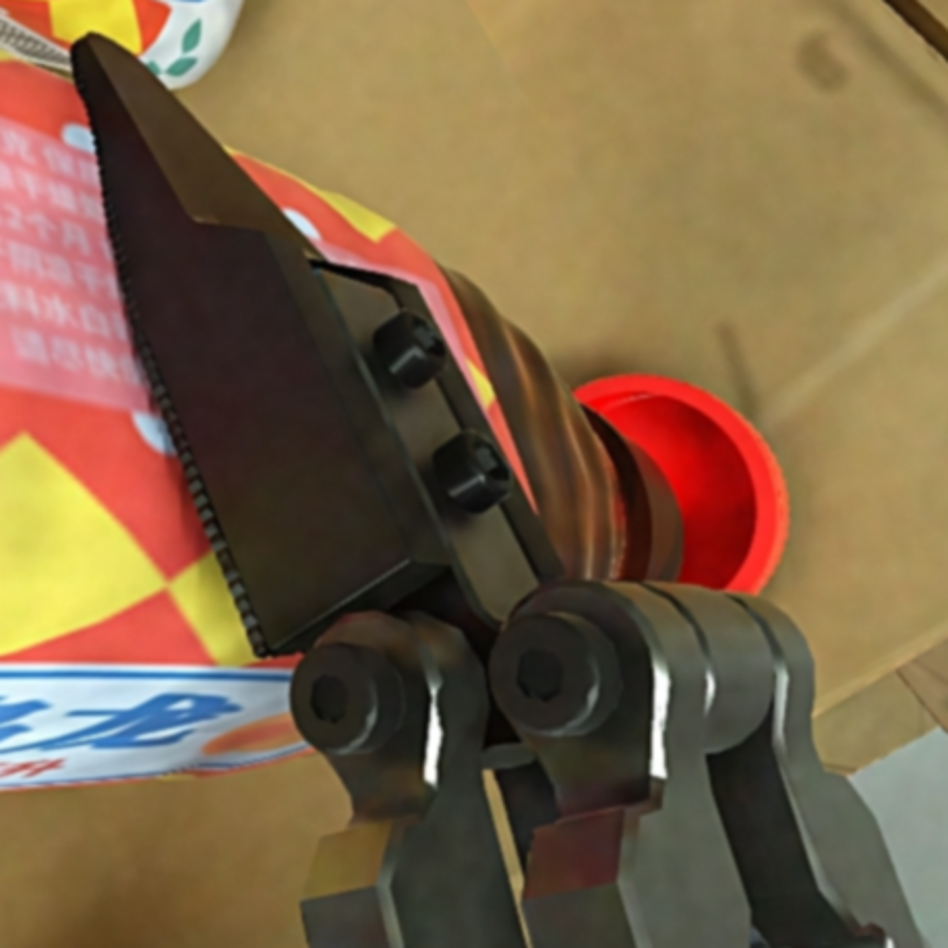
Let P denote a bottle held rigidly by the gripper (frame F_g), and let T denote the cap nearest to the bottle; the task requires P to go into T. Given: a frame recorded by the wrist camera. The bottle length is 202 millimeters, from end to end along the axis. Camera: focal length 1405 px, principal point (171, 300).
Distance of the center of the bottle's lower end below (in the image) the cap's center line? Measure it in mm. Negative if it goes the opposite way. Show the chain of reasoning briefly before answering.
Leading end at (571, 538), cap at (635, 504)
Gap along the axis ≈ 13.4 mm
Pushed straight in, it lands at (595, 539)
Its miss has a component of 33.9 px toward the bottom of the picture
Scale that way ≈ 6.65 px/mm
Offset = 33.9 / 6.65 = 5.1 mm
=> 5.1

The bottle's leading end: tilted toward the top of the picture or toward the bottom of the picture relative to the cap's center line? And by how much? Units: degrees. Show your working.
Leading end at (571, 538)
50 mm back along its center line: (366, 505)
If it were straight, that would be at (449, 537)
The difference has a component of 32.9 px toward the top of the picture
At about 8.59 px/mm, that's 32.9 / 8.59 = 3.8 mm
Its tail end leans asin(3.8 / 50) = 4° that way, so its leading end points toward the bottom of the picture
=> down, 4°

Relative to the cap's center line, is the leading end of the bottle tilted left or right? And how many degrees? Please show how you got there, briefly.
Leading end at (571, 538)
50 mm back along its center line: (366, 505)
If it were straight, that would be at (449, 537)
The difference has a component of 86.1 px left
At about 7.98 px/mm, that's 86.1 / 7.98 = 10.8 mm
Its tail end leans asin(10.8 / 50) = 12° that way, so its leading end points right
=> right, 12°
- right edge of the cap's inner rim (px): (757, 503)
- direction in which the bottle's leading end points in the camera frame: [0.69, 0.20, 0.70]
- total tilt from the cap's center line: 13°
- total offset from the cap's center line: 8.0 mm
